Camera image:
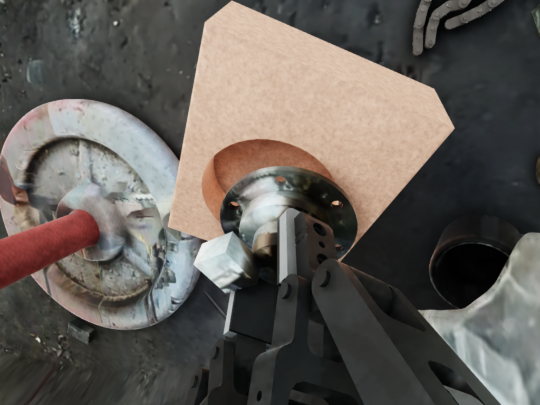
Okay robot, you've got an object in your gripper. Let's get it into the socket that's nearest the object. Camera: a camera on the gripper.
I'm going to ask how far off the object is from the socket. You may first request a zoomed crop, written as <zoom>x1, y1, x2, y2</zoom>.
<zoom>160, 90, 440, 370</zoom>
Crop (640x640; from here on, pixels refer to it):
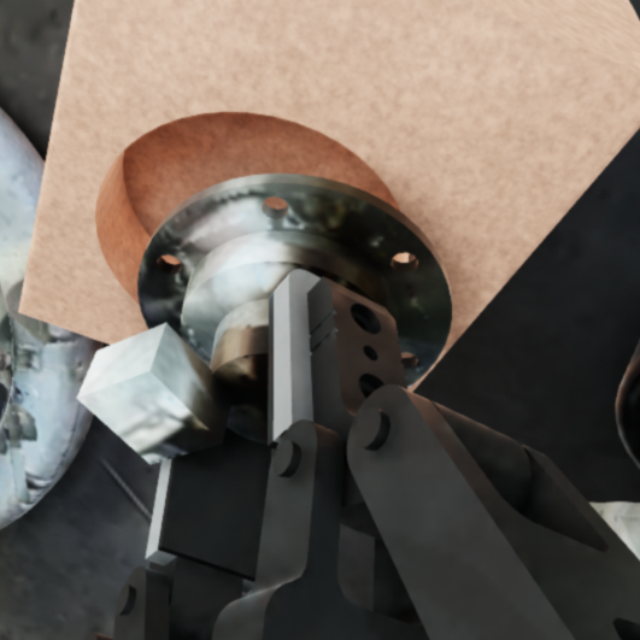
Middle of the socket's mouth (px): (248,250)
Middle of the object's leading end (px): (292,301)
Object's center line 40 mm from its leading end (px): (268,446)
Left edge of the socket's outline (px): (95,217)
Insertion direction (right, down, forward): [0.16, -0.66, 0.73]
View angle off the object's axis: 43 degrees
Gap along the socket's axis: 10.3 mm
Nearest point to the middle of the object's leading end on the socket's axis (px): (240,279)
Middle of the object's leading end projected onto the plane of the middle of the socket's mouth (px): (297,270)

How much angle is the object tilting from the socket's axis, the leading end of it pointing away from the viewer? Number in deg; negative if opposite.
2

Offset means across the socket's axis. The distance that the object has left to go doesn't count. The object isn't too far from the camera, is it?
Yes, it is.
